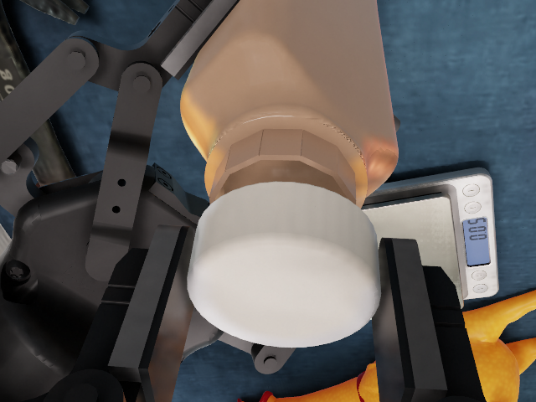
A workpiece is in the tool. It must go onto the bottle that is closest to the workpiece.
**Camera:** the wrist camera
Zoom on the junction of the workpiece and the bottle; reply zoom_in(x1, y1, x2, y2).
zoom_in(180, 100, 470, 390)
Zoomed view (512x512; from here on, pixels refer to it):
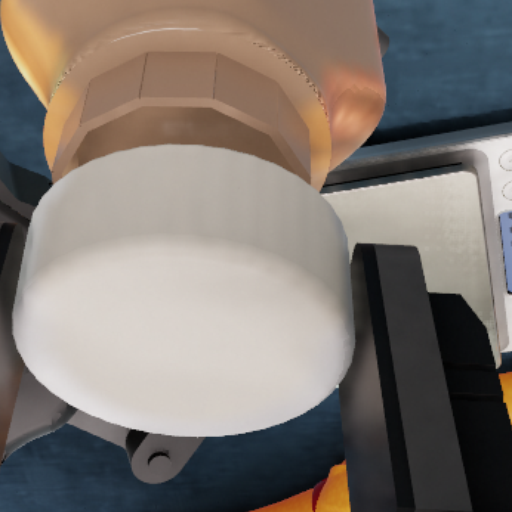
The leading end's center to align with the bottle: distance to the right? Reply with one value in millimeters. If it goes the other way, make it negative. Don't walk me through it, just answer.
-1.6
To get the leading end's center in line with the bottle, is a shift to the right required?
no
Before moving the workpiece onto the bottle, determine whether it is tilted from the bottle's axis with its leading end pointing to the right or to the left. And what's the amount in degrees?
0.7 degrees left
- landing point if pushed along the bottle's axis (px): (192, 203)
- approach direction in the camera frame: [0.09, -0.65, 0.76]
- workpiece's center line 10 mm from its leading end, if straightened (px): (183, 312)
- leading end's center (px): (188, 253)
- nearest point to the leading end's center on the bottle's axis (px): (175, 251)
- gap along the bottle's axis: 9.7 mm
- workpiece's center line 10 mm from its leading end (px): (183, 318)
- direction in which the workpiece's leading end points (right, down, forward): [0.08, -0.74, 0.67]
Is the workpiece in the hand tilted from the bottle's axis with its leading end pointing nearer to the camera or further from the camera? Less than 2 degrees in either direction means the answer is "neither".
nearer
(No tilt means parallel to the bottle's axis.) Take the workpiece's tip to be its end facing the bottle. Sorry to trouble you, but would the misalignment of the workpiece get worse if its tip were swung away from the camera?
No
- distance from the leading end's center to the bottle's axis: 1.6 mm
